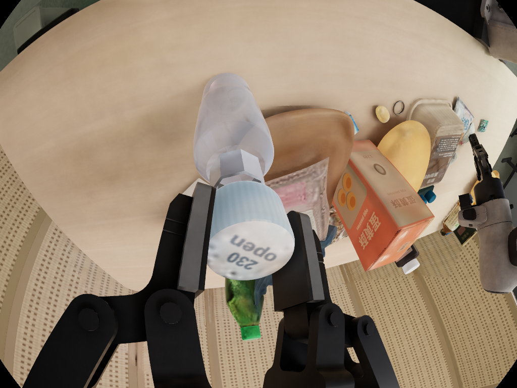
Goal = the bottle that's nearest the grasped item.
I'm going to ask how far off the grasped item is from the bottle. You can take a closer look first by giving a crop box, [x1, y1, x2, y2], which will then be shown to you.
[160, 100, 340, 280]
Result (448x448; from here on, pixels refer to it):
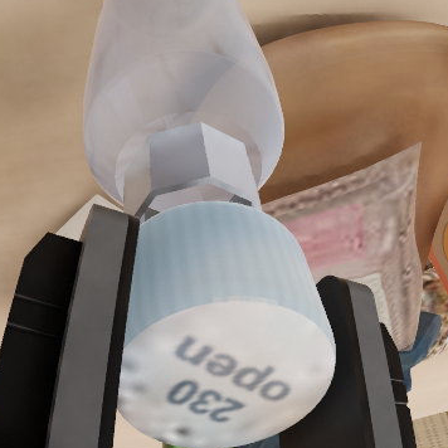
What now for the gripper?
Swing the grasped item's tail end 11 degrees farther from the camera, pivoting on its leading end. Move the grasped item 4 mm farther from the camera. Then slide it straight on.
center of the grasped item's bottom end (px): (207, 285)
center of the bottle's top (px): (197, 234)
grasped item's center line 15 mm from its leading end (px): (218, 349)
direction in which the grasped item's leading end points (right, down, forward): [-0.16, -0.55, 0.82]
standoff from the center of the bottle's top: 16 mm
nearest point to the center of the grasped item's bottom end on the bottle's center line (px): (206, 299)
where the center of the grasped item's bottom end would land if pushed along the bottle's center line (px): (197, 220)
